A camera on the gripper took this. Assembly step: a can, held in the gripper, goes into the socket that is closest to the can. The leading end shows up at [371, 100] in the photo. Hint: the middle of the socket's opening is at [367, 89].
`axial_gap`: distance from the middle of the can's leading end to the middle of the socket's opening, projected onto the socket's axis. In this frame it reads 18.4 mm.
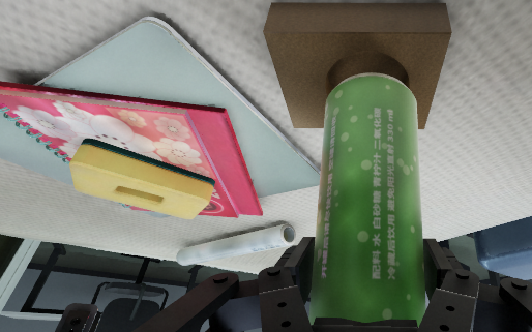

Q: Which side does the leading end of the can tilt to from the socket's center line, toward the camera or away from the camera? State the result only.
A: Toward
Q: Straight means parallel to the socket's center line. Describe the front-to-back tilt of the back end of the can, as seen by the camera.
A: Leaning away from the camera
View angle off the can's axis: 53°
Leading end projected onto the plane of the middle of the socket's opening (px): [371, 79]
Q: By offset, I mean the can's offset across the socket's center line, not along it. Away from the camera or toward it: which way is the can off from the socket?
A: toward
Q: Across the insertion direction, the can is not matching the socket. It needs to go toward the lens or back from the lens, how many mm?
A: Back from the lens, 8 mm.
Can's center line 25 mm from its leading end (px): [370, 134]
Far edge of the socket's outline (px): [367, 118]
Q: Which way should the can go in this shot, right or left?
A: It should go left.
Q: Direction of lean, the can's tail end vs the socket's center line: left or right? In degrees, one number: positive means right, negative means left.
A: -1
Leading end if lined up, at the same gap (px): [366, 109]
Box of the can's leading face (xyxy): [331, 71, 410, 122]
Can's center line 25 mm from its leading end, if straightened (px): [370, 131]
